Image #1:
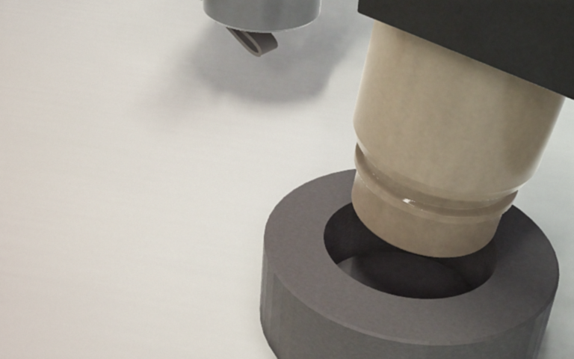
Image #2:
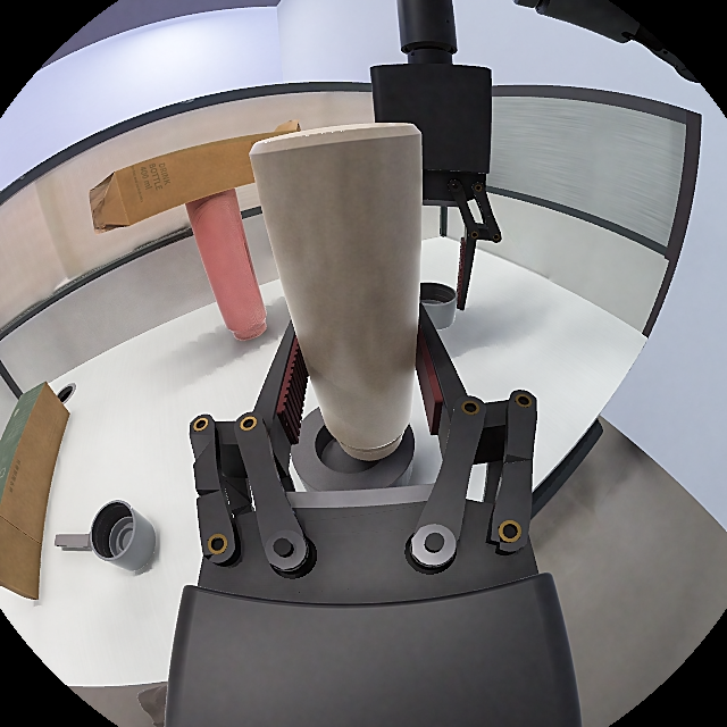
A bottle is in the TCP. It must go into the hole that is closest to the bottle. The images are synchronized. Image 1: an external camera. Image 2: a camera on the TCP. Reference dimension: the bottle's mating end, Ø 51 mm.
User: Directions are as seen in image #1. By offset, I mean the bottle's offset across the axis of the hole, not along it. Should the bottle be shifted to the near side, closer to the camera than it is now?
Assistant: Yes
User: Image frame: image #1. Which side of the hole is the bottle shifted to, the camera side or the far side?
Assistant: The far side, 14.3 mm.
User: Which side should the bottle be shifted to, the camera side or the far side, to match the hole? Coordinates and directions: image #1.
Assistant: The camera side, 14.3 mm.
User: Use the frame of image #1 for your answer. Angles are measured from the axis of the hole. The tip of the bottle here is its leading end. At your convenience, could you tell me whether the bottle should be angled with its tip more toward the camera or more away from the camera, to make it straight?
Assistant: Toward
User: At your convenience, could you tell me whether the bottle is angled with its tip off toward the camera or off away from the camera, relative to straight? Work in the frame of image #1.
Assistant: Away
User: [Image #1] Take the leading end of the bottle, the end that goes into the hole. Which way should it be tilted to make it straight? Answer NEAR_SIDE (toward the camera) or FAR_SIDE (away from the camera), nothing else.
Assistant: NEAR_SIDE
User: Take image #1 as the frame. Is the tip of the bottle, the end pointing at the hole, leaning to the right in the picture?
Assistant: No
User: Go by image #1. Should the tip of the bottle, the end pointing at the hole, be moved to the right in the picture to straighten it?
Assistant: Yes
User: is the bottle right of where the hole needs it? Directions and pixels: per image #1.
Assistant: yes
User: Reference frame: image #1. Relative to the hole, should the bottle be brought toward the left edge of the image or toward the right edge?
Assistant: It should be brought toward the left edge.
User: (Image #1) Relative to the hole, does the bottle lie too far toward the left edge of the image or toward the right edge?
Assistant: It lies too far toward the right edge.
